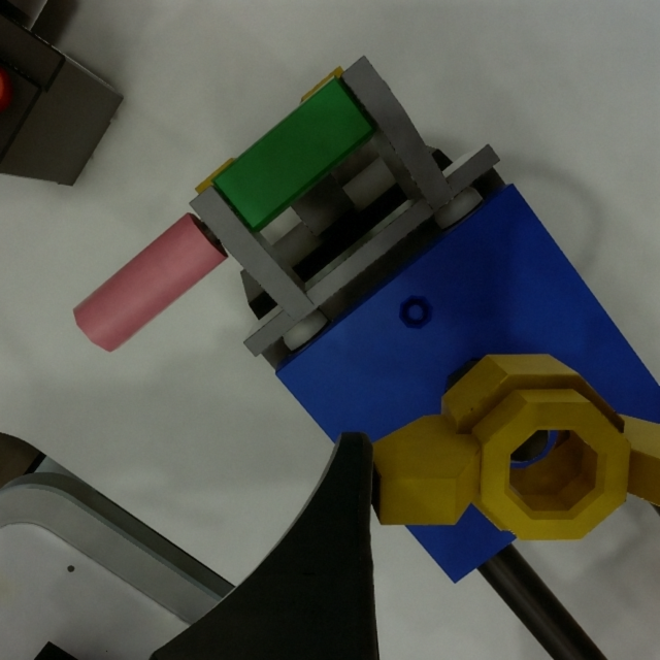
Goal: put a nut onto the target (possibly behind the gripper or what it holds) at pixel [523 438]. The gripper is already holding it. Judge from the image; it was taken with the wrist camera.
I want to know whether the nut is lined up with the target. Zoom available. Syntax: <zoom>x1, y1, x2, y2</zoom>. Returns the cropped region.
<zoom>370, 290, 610, 530</zoom>
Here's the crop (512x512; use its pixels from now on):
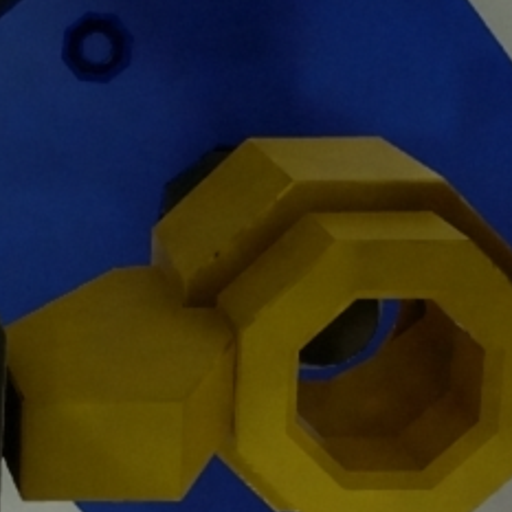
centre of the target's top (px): (327, 316)
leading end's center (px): (304, 286)
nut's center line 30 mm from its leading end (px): (407, 406)
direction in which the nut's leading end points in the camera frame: [0.01, -0.19, 0.98]
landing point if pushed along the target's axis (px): (292, 274)

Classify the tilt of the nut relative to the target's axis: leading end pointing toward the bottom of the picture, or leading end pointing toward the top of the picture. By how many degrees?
up, 1°

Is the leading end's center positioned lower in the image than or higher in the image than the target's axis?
higher

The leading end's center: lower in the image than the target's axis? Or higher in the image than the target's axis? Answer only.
higher

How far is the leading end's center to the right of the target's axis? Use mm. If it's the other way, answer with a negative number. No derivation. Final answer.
-4.3

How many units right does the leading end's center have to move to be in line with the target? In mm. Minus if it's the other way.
+4.3

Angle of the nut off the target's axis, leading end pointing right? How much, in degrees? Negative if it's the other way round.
+2

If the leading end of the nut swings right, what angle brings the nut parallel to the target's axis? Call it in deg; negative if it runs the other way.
-2
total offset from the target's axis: 6.6 mm
